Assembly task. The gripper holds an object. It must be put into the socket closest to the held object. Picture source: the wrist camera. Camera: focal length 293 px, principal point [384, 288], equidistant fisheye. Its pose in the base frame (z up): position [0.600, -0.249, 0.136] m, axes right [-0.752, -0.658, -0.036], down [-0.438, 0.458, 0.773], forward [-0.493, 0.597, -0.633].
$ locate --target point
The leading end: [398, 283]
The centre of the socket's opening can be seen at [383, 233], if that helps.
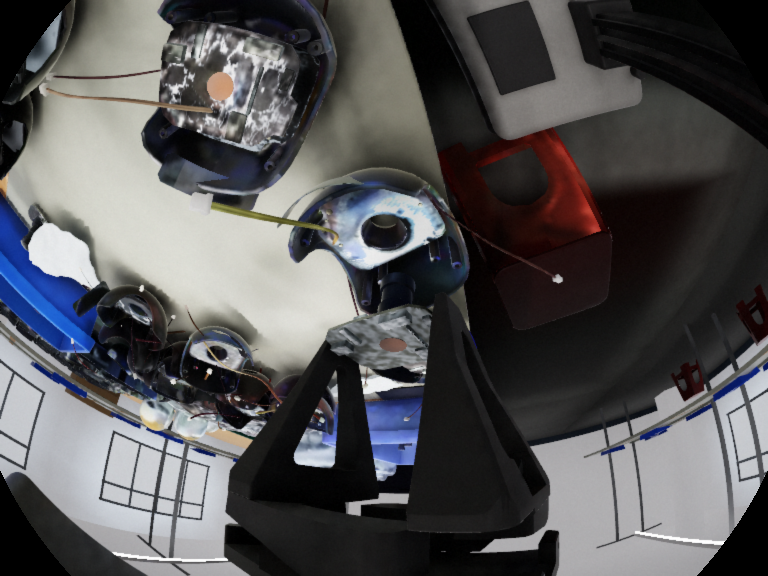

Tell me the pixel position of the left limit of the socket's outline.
[360, 232]
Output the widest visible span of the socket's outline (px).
46
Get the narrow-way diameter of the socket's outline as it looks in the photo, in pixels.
35
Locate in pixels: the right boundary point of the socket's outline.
[406, 233]
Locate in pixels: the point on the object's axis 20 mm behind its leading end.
[395, 318]
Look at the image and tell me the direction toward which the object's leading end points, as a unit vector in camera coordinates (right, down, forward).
[0.09, -0.75, 0.65]
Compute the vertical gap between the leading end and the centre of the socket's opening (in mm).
27
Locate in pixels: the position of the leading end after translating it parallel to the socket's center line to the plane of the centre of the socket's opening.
[398, 244]
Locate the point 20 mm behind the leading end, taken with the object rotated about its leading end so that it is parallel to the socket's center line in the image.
[397, 318]
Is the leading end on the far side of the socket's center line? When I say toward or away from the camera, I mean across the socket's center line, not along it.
Yes
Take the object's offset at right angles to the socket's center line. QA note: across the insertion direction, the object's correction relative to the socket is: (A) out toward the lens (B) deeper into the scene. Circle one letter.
A
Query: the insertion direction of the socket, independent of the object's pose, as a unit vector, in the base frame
[0.00, 0.00, -1.00]
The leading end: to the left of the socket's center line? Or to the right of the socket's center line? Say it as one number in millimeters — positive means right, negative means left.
+8
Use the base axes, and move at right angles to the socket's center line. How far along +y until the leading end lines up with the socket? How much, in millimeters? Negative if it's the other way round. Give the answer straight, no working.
-1
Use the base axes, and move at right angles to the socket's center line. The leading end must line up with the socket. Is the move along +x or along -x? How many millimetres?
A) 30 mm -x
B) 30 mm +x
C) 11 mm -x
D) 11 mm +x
D
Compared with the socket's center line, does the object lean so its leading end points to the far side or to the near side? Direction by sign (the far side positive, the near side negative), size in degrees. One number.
+1.7
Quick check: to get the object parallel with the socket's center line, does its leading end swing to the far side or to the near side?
Near side
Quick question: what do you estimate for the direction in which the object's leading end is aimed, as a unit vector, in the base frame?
[-0.06, -0.01, -1.00]
